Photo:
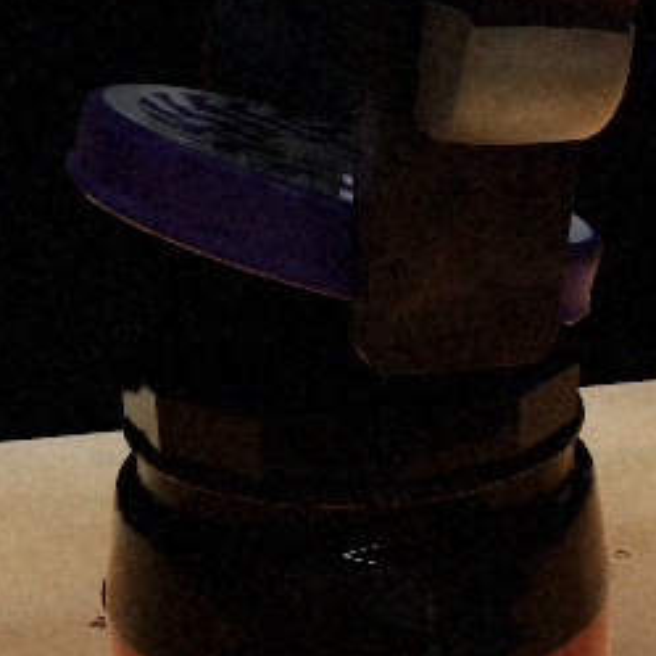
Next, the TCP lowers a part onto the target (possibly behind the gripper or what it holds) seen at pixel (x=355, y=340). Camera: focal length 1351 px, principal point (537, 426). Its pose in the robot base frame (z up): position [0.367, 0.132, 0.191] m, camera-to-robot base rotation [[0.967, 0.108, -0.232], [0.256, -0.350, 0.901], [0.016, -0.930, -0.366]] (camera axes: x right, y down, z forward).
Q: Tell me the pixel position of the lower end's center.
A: (337, 234)
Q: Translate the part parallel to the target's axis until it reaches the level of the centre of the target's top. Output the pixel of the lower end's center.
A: (341, 344)
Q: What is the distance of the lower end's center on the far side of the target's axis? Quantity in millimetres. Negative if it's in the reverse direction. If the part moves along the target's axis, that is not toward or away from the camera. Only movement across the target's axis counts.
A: -1.7
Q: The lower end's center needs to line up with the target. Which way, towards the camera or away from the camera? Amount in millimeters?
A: 1.7 mm away
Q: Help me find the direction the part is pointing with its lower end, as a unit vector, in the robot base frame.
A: [-0.25, -0.14, -0.96]
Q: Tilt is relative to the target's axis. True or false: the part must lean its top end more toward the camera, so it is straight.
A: True
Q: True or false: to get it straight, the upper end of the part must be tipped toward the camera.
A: True
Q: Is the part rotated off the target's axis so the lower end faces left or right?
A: left
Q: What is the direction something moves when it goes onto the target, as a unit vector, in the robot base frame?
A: [0.00, 0.00, -1.00]
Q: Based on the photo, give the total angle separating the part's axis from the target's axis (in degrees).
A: 17
